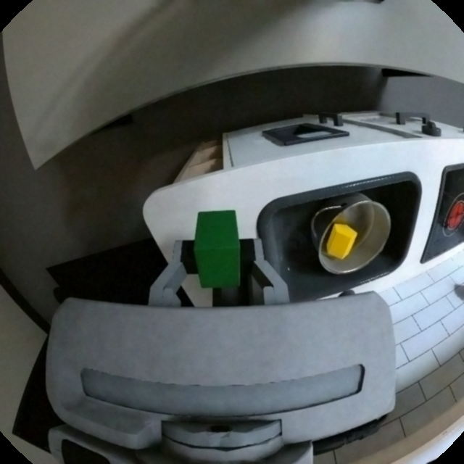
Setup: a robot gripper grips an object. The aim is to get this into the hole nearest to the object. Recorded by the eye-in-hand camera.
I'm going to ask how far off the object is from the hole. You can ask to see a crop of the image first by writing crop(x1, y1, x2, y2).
crop(140, 210, 270, 340)
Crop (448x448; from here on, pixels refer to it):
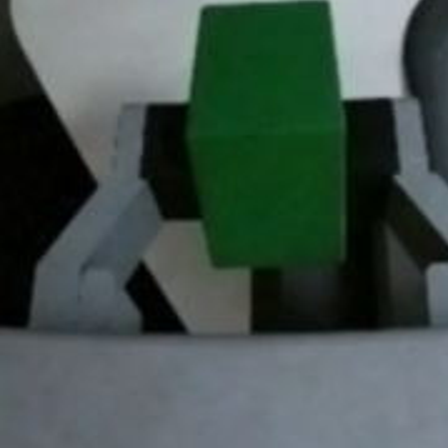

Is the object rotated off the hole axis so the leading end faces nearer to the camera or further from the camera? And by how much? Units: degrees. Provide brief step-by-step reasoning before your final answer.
Leading end at (276,196)
30 mm back along its center line: (266,87)
If it were straight, that would be at (281,117)
The difference has a component of 29.8 px further from the camera
At about 4.54 px/mm, that's 29.8 / 4.54 = 6.6 mm
Its back end leans asin(6.6 / 30) = 13° that way, so its leading end points nearer to the camera
=> 13° nearer

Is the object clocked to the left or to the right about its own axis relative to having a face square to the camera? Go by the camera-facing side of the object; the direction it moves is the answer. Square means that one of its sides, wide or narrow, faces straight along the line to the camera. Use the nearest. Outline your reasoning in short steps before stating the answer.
Across its leading end, its midline runs from (215,199) to (338,193)
Square to the camera, that would run from (215,202) to (337,191)
So it's rolled about 3° to the left
=> left

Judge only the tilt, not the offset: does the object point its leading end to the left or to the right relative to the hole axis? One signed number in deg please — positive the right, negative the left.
7

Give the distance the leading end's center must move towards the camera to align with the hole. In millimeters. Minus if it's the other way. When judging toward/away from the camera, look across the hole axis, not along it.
-4.1

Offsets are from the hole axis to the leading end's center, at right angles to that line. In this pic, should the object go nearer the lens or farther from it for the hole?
Farther

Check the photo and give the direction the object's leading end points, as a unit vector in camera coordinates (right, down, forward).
[0.02, 0.78, 0.63]

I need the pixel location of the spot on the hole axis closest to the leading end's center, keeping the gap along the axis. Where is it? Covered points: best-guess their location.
(352,191)

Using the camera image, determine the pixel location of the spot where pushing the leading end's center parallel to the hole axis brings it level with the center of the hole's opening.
(272,266)
